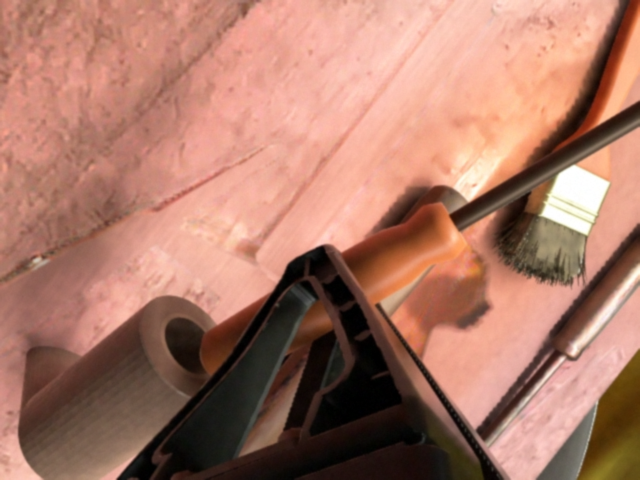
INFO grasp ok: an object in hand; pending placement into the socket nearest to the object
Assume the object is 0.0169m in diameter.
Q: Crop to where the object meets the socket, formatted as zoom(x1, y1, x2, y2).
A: zoom(100, 150, 430, 480)
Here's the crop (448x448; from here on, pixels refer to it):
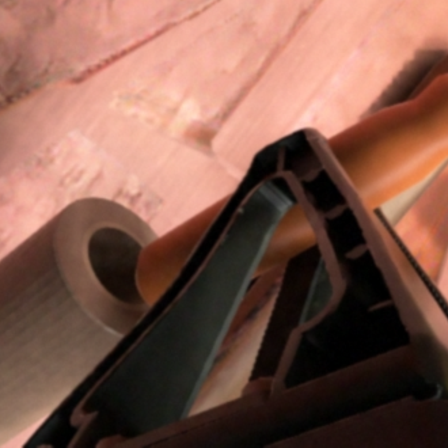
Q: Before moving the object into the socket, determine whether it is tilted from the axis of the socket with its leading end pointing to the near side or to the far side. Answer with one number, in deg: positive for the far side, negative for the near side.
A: -4
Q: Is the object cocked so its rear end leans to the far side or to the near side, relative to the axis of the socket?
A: far side
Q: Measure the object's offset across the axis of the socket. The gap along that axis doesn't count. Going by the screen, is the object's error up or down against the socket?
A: The error is down on the screen.
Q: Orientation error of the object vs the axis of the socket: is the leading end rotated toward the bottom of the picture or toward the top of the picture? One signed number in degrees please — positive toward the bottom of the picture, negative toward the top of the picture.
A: -5
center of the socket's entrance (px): (123, 265)
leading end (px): (149, 288)
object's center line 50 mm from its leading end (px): (353, 170)
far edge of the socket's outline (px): (144, 250)
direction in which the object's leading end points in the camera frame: [-0.82, 0.50, 0.27]
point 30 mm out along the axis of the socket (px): (226, 188)
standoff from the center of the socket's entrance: 2.5 mm
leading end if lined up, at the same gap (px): (131, 258)
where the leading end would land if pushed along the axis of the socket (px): (141, 294)
